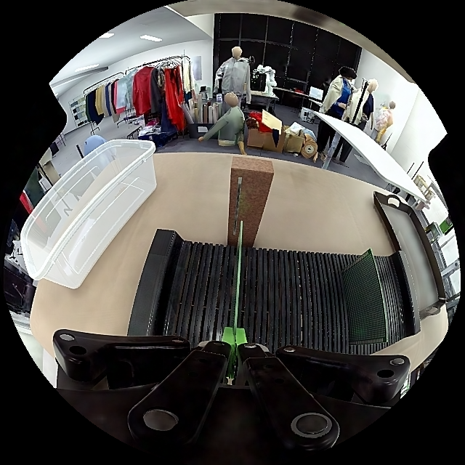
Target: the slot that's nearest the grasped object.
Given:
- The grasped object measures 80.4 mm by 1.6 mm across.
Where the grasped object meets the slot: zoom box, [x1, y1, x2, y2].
[110, 120, 350, 360]
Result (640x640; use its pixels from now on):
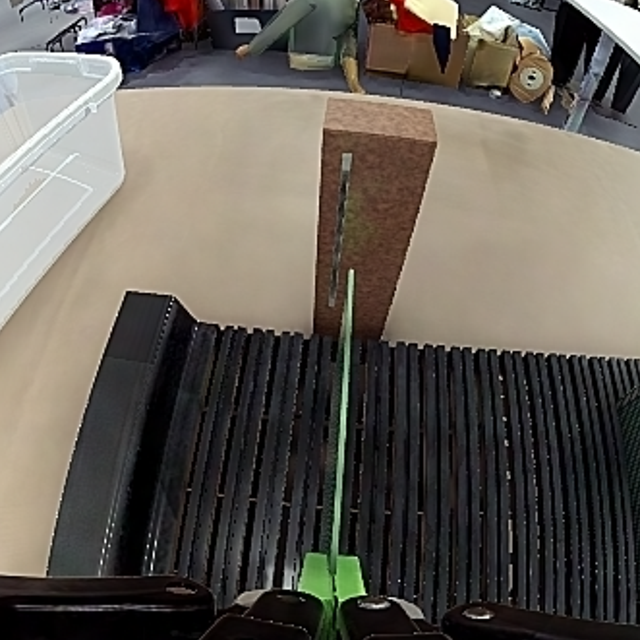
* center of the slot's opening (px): x=338, y=244
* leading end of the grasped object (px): x=341, y=338
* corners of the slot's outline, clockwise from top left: x=342, y=169, x=349, y=170, x=334, y=298, x=329, y=298
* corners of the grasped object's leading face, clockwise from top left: x=349, y=268, x=353, y=269, x=335, y=388, x=332, y=388
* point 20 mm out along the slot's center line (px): x=334, y=281
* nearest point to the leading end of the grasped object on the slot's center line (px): x=332, y=309
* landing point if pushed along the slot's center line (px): x=345, y=277

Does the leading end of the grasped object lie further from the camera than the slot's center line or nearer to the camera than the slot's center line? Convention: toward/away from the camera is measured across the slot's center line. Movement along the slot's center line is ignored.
further

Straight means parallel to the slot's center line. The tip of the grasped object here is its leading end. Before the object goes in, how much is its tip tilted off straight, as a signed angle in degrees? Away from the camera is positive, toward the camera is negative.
+9°
